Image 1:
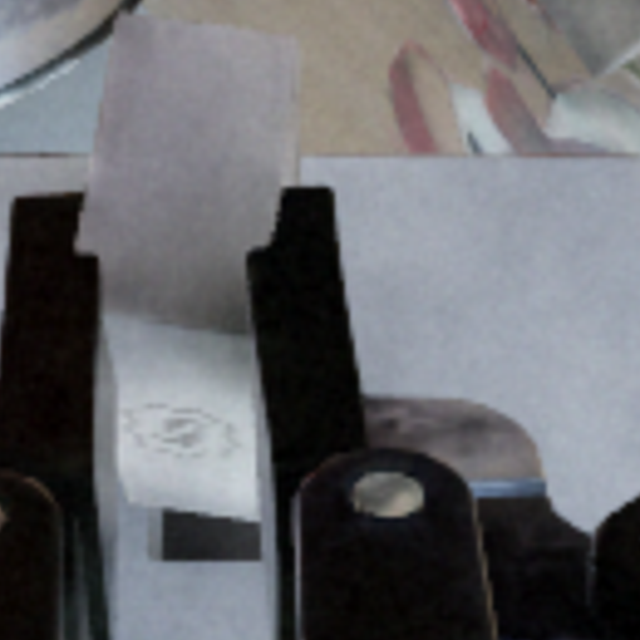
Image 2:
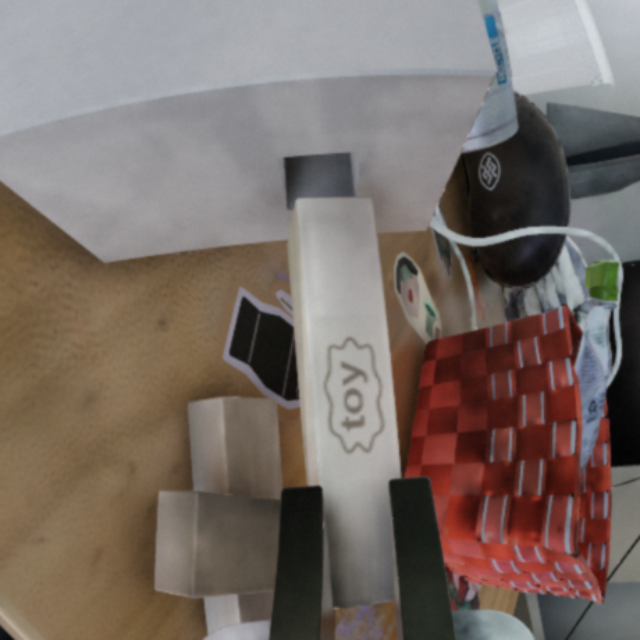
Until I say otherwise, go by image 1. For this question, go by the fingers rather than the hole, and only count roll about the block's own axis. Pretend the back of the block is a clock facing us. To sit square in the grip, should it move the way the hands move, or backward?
It should move backward, 11°.

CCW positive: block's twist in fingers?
-11°

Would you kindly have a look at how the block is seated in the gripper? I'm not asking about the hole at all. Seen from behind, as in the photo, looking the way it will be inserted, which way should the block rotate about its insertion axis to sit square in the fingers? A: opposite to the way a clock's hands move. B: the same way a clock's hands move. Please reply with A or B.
A

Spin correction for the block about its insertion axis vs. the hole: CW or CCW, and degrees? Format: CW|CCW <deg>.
CCW 8

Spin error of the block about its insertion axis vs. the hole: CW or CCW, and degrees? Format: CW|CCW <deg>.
CW 8

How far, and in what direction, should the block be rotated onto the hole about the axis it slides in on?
8 degrees counterclockwise

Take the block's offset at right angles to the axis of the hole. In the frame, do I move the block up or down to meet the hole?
down

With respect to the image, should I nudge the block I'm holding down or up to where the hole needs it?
down
